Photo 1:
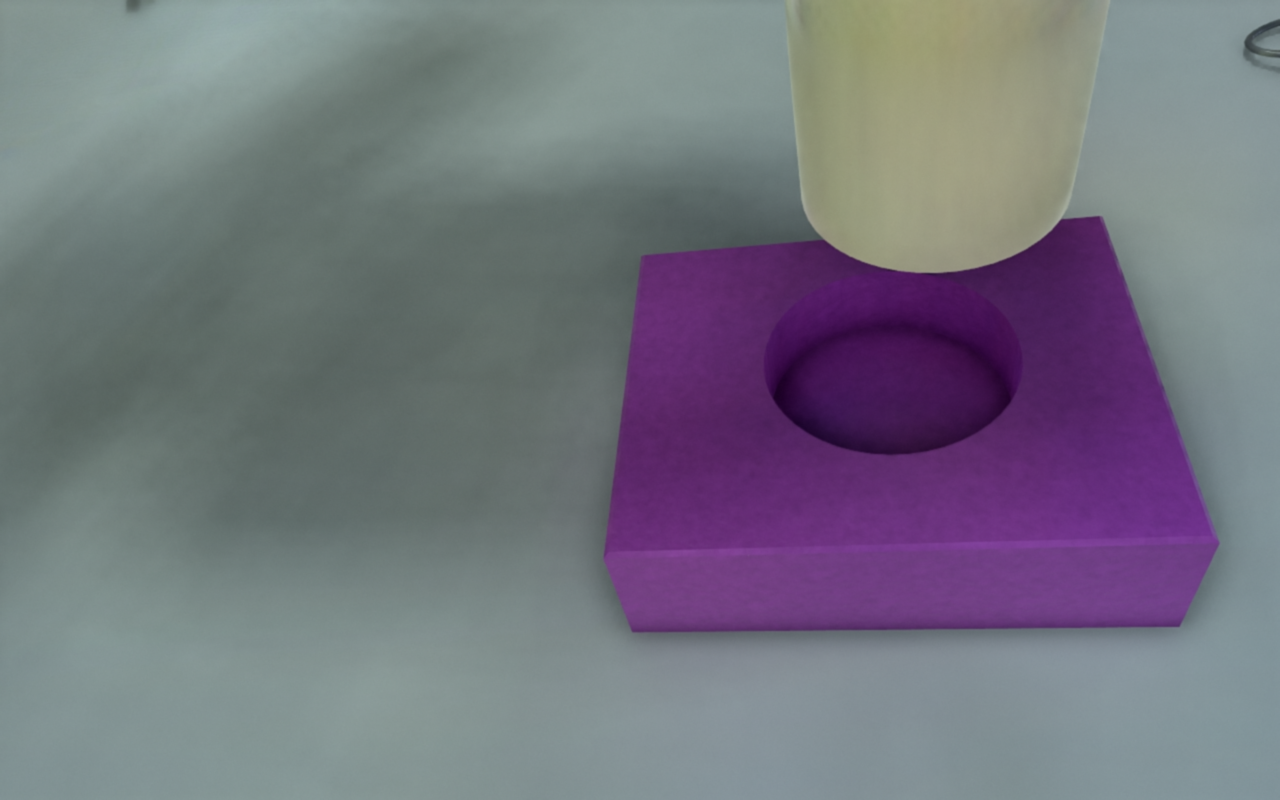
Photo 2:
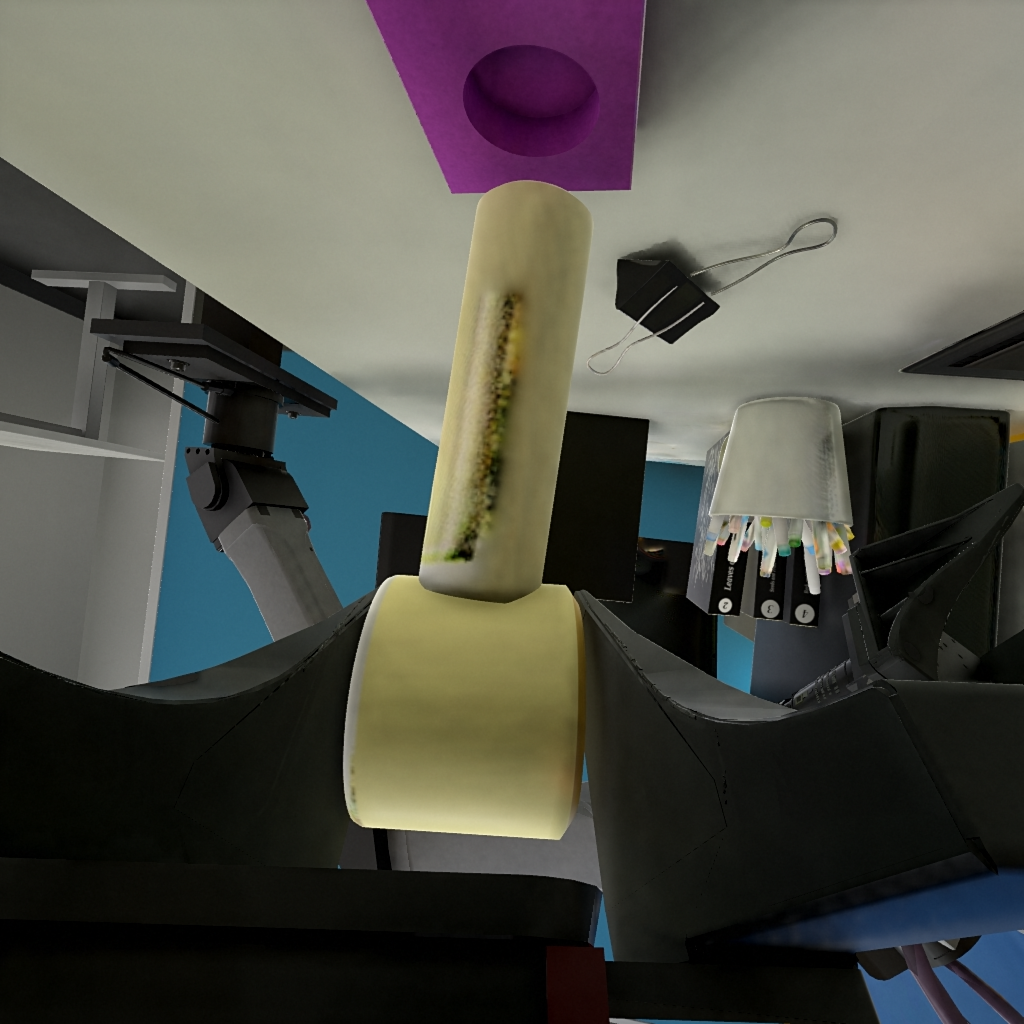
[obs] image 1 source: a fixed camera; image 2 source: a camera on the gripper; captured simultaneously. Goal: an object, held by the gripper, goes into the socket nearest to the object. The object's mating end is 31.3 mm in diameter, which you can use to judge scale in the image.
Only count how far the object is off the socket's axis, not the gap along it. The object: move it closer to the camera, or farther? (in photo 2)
Closer

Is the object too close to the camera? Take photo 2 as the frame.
No.

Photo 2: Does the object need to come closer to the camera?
Yes.

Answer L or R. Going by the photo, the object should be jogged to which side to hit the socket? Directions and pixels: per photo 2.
L

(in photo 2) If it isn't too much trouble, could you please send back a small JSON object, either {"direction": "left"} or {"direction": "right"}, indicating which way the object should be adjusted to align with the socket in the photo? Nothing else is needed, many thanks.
{"direction": "left"}

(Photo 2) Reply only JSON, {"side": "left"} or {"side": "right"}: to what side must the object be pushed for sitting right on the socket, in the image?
{"side": "left"}
